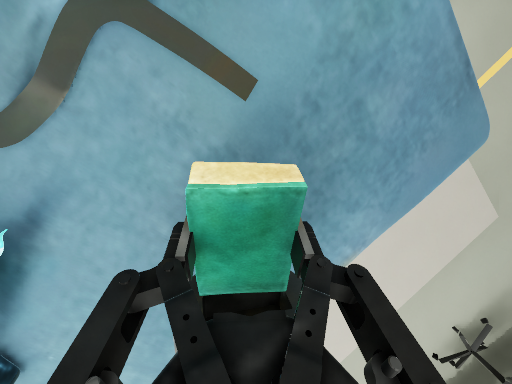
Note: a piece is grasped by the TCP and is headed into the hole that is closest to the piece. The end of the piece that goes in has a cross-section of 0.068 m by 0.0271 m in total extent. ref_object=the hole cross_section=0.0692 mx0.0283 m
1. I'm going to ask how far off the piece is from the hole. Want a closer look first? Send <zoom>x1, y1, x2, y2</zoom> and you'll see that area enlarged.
<zoom>120, 80, 380, 340</zoom>
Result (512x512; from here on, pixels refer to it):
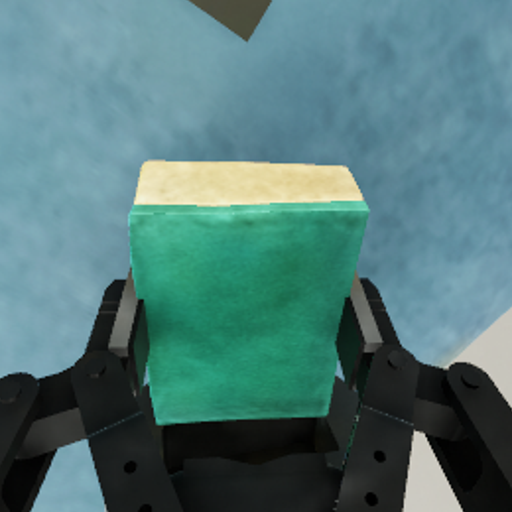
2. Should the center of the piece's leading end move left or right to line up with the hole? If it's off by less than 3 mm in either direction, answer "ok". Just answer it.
right
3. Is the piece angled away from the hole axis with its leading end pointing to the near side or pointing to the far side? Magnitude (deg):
13.4° to the far side
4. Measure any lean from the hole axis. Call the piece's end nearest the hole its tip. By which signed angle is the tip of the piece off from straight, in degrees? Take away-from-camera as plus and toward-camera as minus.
+13.4°
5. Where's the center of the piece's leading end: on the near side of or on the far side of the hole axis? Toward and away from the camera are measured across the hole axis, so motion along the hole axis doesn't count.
far side
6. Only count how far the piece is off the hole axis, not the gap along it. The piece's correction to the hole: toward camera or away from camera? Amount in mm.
Toward camera, 8.6 mm.
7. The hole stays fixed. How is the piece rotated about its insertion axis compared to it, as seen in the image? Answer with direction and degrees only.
clockwise 8.6 degrees
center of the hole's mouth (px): [249, 436]
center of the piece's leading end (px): [241, 393]
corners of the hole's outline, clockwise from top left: [161, 423], [316, 398], [340, 450], [163, 483]
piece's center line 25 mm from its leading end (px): [242, 354]
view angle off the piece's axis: 33.8°
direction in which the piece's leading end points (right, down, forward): [-0.05, 0.82, 0.57]
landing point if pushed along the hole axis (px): [240, 419]
